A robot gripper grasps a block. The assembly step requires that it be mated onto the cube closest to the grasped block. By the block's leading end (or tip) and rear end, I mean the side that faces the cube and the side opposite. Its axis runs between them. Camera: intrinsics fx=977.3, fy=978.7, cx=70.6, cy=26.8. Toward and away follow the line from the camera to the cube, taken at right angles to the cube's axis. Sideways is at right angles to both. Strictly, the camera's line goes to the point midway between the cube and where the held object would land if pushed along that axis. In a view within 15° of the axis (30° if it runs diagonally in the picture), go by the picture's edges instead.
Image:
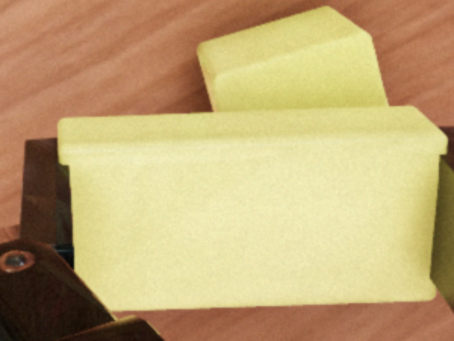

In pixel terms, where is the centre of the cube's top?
(310, 130)
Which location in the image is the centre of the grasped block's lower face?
(235, 188)
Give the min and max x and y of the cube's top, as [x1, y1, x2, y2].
[206, 28, 413, 228]
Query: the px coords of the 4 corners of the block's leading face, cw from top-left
(57, 114), (415, 103), (405, 259), (62, 270)
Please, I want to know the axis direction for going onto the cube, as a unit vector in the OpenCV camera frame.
[0.05, -0.18, 0.98]
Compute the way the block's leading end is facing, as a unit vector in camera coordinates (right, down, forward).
[-0.02, -0.25, 0.97]
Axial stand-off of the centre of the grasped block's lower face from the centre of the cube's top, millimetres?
6.5 mm
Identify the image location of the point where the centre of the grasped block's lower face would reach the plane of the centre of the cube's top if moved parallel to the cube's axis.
(231, 176)
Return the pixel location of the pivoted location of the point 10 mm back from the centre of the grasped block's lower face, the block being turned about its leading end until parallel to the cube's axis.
(242, 209)
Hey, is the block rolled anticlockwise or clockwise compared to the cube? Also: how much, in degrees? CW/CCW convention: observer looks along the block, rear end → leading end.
16 deg clockwise
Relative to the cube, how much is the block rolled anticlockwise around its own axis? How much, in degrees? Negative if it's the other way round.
-16
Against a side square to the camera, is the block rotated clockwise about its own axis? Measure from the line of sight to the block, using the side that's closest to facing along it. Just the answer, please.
Yes
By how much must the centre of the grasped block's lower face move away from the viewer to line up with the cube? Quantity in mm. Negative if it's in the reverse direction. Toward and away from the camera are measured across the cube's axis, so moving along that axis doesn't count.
-1.3
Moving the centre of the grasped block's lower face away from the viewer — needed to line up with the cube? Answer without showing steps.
No
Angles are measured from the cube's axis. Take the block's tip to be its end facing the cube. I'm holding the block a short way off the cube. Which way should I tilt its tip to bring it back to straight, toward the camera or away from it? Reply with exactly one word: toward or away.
away
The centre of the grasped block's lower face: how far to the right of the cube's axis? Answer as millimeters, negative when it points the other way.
-16.0
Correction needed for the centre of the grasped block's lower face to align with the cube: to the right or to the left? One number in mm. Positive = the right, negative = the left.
16.0
